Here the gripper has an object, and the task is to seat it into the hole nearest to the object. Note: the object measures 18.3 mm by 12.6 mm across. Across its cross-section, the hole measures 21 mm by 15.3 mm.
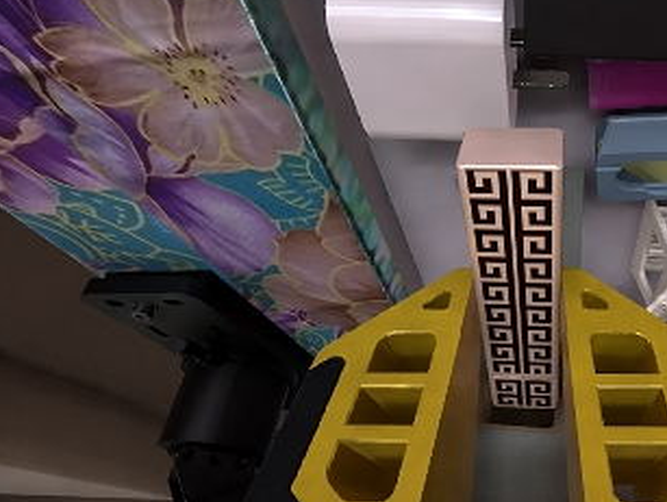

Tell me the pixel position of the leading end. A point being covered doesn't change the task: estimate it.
x=525, y=390
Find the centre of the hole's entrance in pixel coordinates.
x=519, y=400
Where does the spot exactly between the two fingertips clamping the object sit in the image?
x=520, y=278
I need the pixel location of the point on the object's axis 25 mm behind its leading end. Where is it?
x=522, y=338
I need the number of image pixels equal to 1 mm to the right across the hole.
3.4
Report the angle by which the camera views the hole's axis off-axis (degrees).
18
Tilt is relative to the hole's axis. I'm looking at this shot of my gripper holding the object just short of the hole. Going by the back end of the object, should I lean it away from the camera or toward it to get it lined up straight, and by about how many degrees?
Toward the camera, 12°
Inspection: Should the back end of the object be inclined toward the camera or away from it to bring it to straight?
The back end should be inclined 12° toward the camera.
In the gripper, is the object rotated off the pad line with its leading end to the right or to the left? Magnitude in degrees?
0 degrees
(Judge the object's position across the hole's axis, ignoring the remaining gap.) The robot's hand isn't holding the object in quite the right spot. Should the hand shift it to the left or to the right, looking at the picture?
It should shift it to the left.
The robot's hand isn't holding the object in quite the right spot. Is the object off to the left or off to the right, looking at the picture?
It's off to the right.
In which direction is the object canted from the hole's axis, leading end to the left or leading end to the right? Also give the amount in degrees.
1 degree left
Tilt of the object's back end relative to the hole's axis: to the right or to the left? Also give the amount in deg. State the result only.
1 degree right
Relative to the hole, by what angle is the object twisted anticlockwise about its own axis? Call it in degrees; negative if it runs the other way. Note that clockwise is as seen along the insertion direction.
2
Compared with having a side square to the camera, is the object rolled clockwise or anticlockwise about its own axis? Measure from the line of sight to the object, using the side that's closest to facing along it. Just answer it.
Clockwise
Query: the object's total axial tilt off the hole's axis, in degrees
12
